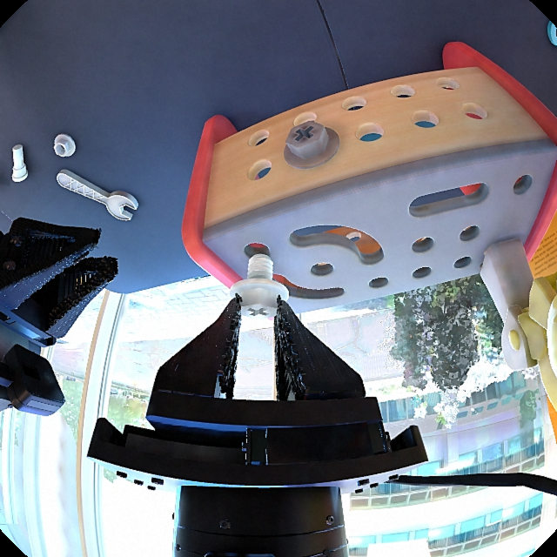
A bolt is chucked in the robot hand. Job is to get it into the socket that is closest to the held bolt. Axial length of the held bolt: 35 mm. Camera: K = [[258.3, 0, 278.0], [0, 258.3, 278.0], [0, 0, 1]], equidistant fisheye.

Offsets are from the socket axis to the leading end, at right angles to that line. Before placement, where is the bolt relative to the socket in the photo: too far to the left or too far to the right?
It's too far to the right.
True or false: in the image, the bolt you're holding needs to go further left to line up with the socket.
True
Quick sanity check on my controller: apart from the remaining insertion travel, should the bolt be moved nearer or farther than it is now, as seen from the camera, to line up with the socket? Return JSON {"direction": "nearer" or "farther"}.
{"direction": "nearer"}
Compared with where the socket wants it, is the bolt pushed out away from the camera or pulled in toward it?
Pushed out
